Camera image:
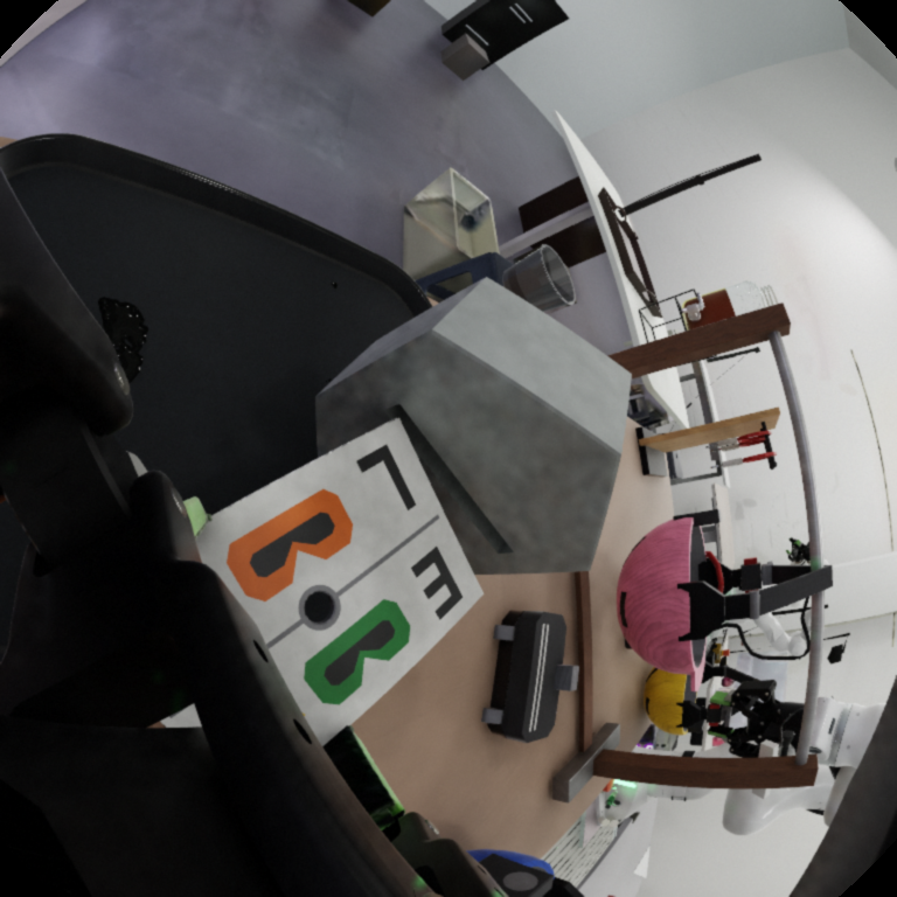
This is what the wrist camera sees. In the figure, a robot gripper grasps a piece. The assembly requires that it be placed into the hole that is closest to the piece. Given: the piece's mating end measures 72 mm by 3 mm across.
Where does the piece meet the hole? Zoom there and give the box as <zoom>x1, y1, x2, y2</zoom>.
<zoom>240, 340, 700, 800</zoom>
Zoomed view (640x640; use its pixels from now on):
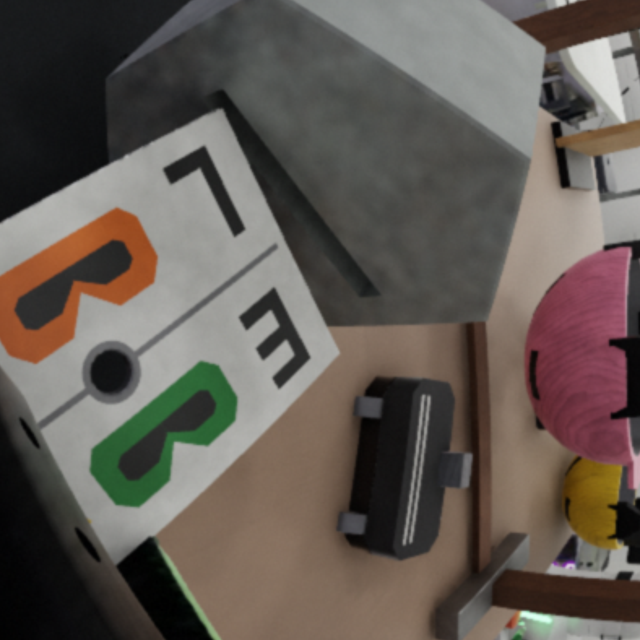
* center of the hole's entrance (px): (299, 207)
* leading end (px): (281, 239)
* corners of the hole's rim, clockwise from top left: (200, 97), (222, 88), (382, 295), (359, 297)
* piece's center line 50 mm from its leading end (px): (127, 357)
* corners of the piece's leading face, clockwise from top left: (215, 110), (223, 107), (340, 352), (332, 351)
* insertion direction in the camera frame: [0.40, -0.64, 0.65]
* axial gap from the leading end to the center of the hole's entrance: 11.9 mm
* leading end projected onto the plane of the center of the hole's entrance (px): (299, 205)
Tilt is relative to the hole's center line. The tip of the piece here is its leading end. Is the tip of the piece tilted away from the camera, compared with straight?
Yes
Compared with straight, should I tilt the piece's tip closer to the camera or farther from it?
Closer to the camera.
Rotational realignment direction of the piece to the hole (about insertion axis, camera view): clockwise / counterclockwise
clockwise
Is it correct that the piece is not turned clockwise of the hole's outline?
Yes
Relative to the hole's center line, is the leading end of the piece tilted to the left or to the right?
right
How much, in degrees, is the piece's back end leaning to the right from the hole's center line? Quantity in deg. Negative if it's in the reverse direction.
-18
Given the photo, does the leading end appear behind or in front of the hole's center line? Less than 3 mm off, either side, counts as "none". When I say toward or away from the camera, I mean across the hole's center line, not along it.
none
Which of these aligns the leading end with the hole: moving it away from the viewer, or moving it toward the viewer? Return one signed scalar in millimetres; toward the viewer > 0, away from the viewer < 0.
-0.5
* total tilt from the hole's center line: 19°
